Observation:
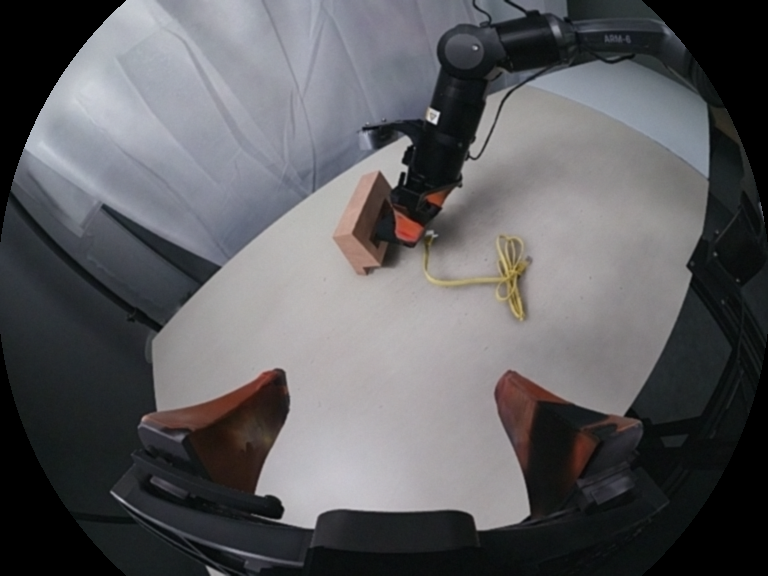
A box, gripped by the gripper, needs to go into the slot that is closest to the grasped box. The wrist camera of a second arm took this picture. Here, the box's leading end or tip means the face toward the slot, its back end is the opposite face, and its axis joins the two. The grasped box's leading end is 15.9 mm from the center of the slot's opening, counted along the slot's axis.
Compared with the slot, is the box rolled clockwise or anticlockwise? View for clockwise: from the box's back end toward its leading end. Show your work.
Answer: Across its leading end, its midline runs from (390, 211) to (390, 226)
Matched to the slot, that would run from (388, 213) to (392, 224)
So it's rolled about 22° clockwise
=> clockwise
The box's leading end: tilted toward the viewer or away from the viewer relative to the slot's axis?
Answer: toward
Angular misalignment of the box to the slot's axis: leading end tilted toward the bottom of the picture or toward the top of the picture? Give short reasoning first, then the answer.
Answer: Leading end at (390, 219)
10 mm back along its center line: (396, 220)
If it were straight, that would be at (396, 217)
The difference has a component of 2.4 px toward the bottom of the picture
At about 0.71 px/mm, that's 2.4 / 0.71 = 3.4 mm
Its back end leans asin(3.4 / 10) = 20° that way, so its leading end points toward the top of the picture
=> up
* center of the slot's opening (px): (381, 222)
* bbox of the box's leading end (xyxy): [376, 201, 402, 239]
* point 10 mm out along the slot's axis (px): (387, 221)
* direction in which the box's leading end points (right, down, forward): [-0.89, -0.27, 0.37]
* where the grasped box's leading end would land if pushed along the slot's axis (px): (381, 220)
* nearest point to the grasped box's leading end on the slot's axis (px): (390, 220)
